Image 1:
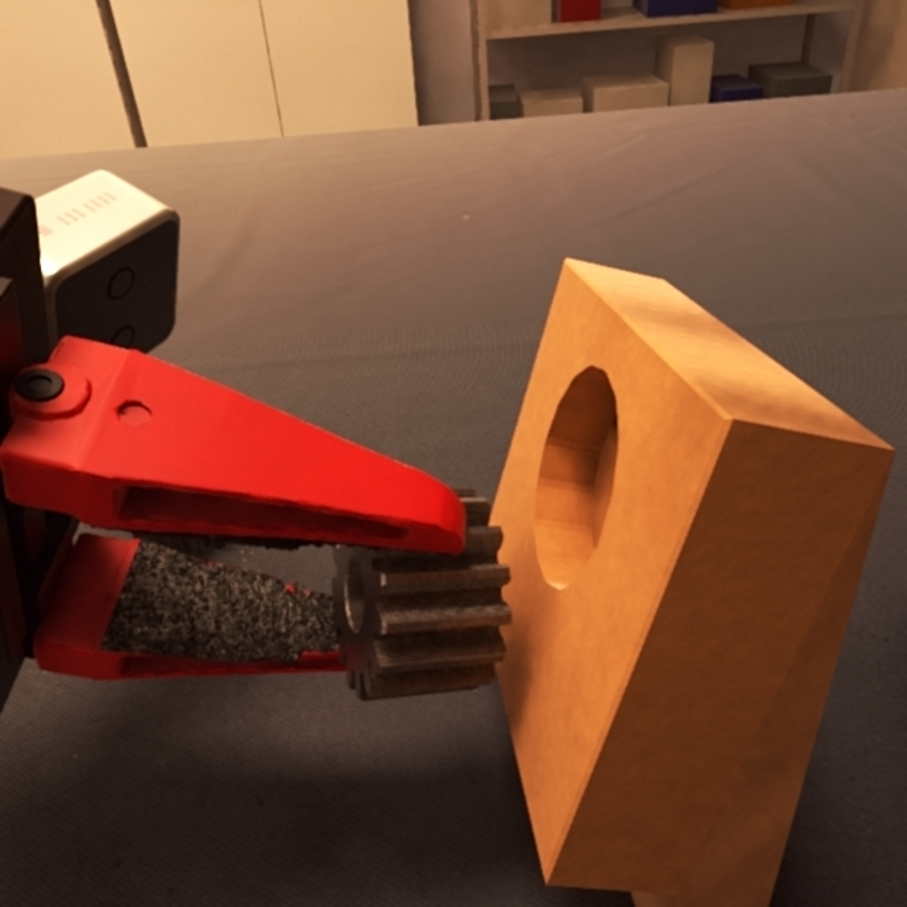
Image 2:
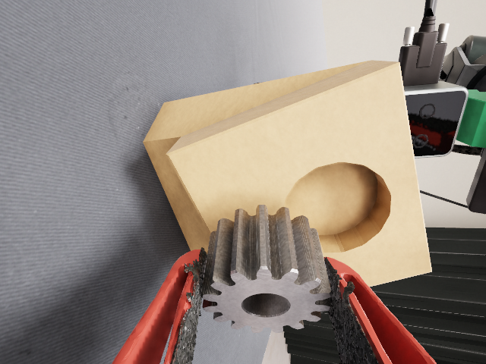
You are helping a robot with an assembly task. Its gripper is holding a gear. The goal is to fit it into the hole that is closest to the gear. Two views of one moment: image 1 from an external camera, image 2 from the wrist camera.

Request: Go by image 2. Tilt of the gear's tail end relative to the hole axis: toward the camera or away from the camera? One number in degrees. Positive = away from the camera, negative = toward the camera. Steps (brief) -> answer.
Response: Leading end at (263, 242)
20 mm back along its center line: (265, 289)
If it were straight, that would be at (265, 280)
The difference has a component of 10.5 px away from the camera
At about 2.3 px/mm, that's 10.5 / 2.3 = 4.6 mm
Its tail end leans asin(4.6 / 20) = 13° that way, so its leading end points toward the camera
So: 13
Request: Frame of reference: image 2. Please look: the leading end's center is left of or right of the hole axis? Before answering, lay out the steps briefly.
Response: Leading end at (263, 242), hole at (336, 211)
Gap along the axis ≈ 12.0 mm
Pushed straight in, it lands at (262, 224)
Its miss has a component of 74.4 px left
Scale that way ≈ 2.39 px/mm
Offset = 74.4 / 2.39 = 31.1 mm
So: left
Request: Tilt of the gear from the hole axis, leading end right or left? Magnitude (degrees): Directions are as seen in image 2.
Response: right, 3 degrees
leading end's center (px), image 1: (471, 586)
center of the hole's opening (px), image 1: (571, 476)
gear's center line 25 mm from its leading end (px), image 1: (356, 593)
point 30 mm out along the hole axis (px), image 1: (422, 450)
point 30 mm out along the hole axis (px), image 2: (361, 261)
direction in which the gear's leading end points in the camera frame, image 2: [0.03, -0.63, 0.78]
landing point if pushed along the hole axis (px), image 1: (525, 593)
